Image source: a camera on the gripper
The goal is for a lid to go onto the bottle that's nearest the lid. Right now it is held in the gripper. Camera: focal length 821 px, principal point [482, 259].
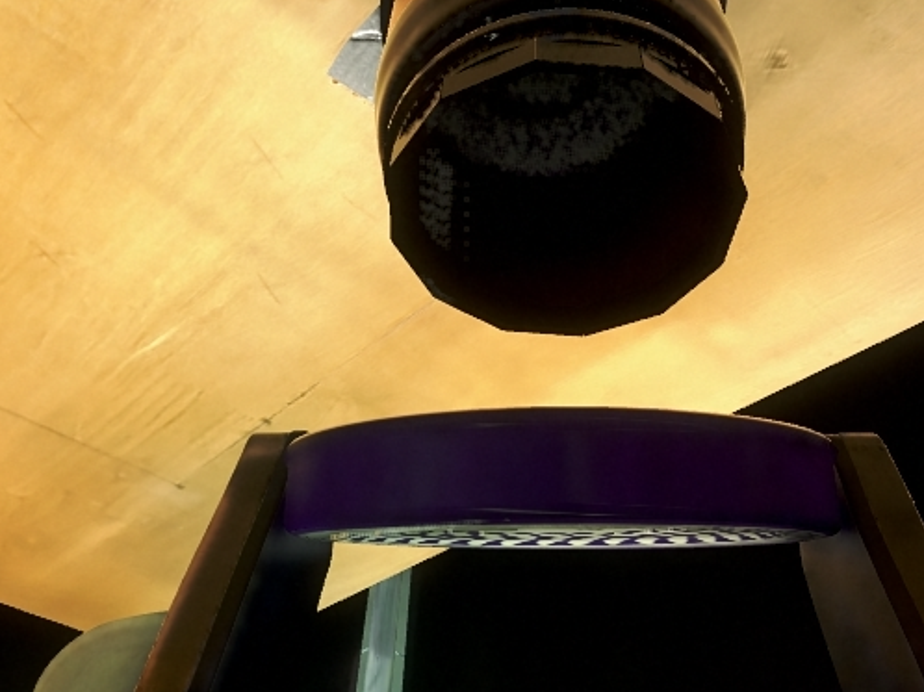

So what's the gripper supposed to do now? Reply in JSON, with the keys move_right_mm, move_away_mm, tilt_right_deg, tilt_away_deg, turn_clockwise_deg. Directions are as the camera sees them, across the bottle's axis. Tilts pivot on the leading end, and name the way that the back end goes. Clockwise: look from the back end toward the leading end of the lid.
{"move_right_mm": 2.8, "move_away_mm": -0.3, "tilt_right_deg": 1, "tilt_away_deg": -25, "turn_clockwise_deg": 0}
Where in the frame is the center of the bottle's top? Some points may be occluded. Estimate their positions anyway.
[563, 218]
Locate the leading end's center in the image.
[553, 458]
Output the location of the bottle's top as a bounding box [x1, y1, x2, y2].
[388, 62, 746, 335]
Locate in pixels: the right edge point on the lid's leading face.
[825, 457]
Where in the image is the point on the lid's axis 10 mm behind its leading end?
[555, 541]
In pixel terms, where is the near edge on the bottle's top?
[557, 58]
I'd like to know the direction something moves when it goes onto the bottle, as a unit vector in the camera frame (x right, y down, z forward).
[0.04, -0.68, 0.73]
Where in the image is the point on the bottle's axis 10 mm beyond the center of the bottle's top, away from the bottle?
[565, 258]
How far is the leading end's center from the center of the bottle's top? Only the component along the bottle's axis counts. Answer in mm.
47 mm
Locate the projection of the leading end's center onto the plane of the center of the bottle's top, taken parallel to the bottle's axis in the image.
[546, 220]
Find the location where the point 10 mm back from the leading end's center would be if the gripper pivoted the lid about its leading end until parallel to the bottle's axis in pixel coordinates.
[555, 531]
